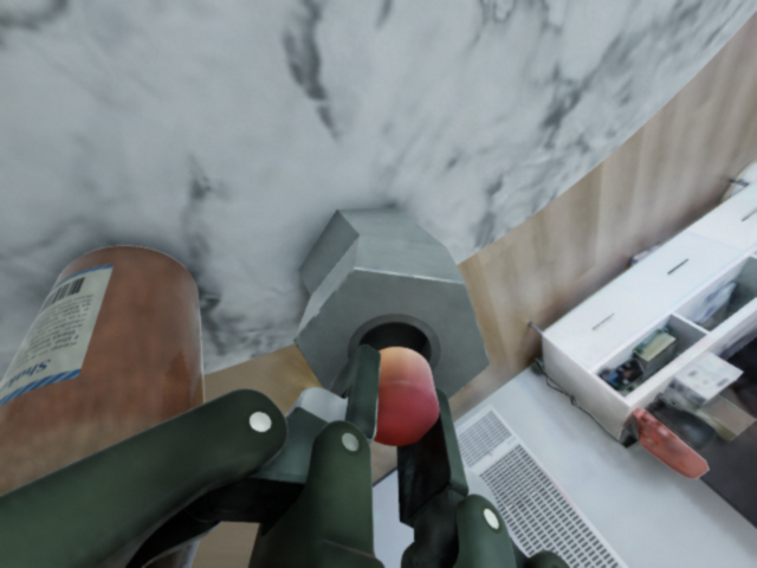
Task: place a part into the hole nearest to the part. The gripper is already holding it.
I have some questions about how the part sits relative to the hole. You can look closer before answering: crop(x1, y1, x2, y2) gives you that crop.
crop(290, 270, 480, 460)
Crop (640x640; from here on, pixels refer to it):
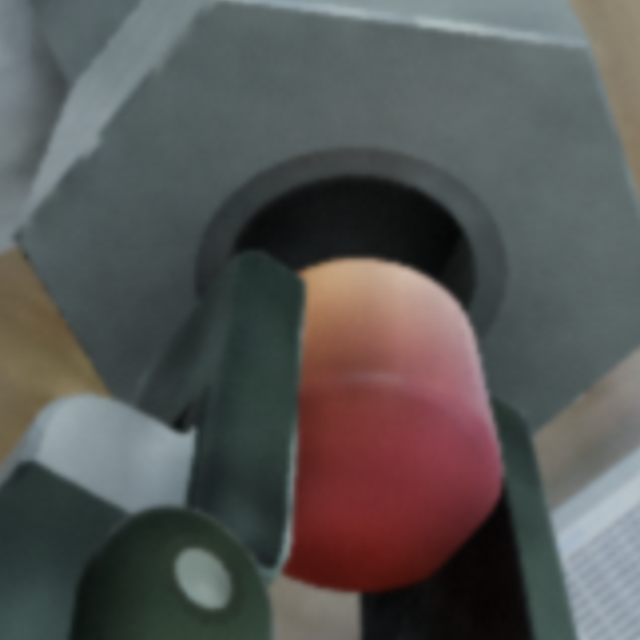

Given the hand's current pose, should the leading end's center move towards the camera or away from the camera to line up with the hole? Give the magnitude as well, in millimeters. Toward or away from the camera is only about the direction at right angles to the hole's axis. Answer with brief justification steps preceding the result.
Leading end at [355, 360], hole at [350, 281]
Gap along the axis ≈ 12.3 mm
Pushed straight in, it lands at [350, 286]
Its miss has a component of 5.0 px away from the camera
Scale that way ≈ 7.02 px/mm
Offset = 5.0 / 7.02 = 0.7 mm
Answer: towards, 0.7 mm

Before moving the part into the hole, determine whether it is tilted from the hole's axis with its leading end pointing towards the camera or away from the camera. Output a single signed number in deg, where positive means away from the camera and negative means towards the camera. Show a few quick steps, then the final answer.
If it were straight, the part would be seen about 42° from end-on
It's seen about 37° from end-on
Its back end leans 42 - 37 = 5° towards the camera, so its leading end points away from the camera
Answer: 5
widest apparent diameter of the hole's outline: 251 px
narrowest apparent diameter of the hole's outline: 200 px
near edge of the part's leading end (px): [348, 256]
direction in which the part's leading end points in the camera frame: [0.01, -0.35, 0.93]
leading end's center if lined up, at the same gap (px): [355, 355]
